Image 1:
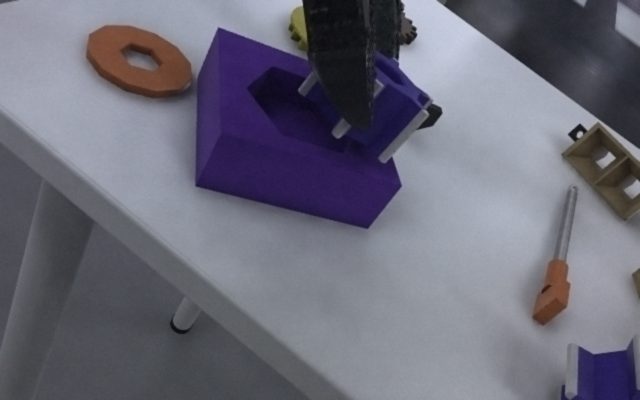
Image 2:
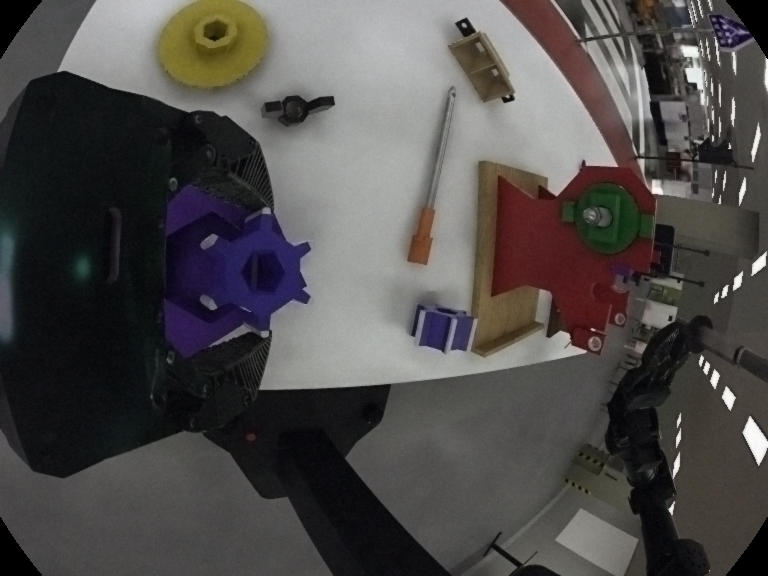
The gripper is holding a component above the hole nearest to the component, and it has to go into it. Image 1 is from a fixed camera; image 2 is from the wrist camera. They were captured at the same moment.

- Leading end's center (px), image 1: (347,119)
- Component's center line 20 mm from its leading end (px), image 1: (369,93)
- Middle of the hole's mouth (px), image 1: (306,107)
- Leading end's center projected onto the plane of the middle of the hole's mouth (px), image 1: (340,130)
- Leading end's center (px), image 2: (246,272)
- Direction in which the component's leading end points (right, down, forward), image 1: [-0.59, 0.67, 0.45]
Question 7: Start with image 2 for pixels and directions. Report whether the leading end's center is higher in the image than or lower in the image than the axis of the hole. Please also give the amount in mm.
3.8 mm lower
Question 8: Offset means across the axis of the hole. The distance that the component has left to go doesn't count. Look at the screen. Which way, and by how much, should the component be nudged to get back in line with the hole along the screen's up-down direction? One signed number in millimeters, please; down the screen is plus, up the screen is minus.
-3.8 mm
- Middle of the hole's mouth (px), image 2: (210,269)
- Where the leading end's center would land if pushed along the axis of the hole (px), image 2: (244,269)
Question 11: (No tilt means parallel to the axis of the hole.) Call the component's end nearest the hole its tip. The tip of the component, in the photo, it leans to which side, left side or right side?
left
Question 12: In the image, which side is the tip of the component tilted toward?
Left
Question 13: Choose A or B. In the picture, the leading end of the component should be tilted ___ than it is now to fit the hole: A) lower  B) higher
B
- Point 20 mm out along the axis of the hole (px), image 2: (211,274)
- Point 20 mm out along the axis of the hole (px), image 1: (321,81)
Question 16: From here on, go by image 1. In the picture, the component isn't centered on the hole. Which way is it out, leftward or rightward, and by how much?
Rightward, 24.0 mm
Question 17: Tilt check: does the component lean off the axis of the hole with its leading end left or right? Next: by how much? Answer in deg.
7° left
